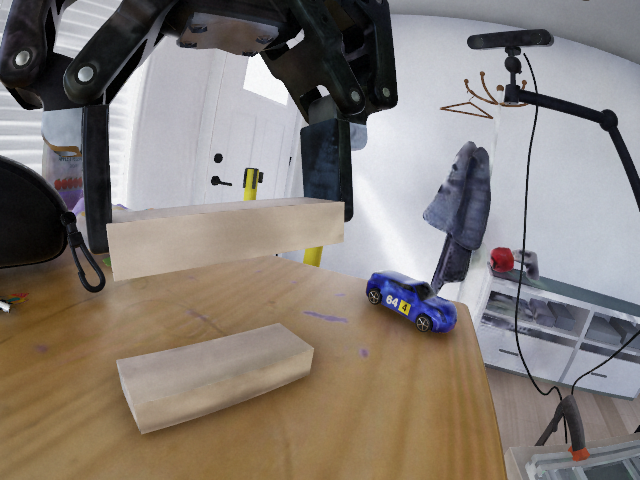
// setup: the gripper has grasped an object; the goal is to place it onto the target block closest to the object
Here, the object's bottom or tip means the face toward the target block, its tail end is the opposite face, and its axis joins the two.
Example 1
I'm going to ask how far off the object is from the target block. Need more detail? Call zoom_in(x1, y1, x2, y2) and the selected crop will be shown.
zoom_in(30, 100, 410, 480)
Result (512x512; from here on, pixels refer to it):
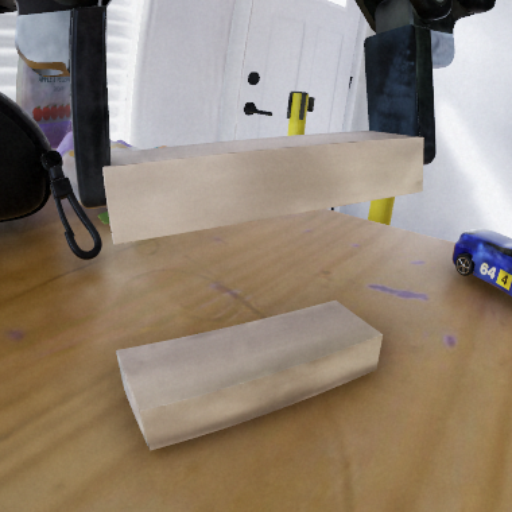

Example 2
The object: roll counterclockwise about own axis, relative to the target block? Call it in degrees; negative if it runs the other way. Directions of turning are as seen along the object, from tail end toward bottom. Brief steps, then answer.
Across its bottom, its midline runs from (112, 228) to (394, 184)
Matched to the target block, that would run from (113, 233) to (384, 181)
So it's rolled about 7° clockwise
Final answer: -7

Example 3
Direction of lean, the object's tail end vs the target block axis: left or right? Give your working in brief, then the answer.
Bottom at (270, 203)
10 mm back along its center line: (267, 161)
If it were straight, that would be at (273, 162)
The difference has a component of 6.0 px left
At about 4.23 px/mm, that's 6.0 / 4.23 = 1.4 mm
Its tail end leans asin(1.4 / 10) = 8° that way, so its bottom points right
Final answer: Left

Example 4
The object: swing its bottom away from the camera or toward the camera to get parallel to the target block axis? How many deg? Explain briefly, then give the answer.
If it were straight, the object would be seen about 73° from end-on
It's seen about 76° from end-on
Its tail end leans 76 - 73 = 3° away from the camera, so its bottom points toward the camera
Final answer: Away, 3 degrees
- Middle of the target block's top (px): (256, 346)
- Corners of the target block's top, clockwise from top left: (114, 349), (336, 298), (385, 334), (138, 412)
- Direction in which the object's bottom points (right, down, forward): [-0.01, 0.98, 0.22]
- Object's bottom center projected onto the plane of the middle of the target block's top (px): (262, 347)
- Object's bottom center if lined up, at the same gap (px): (262, 202)
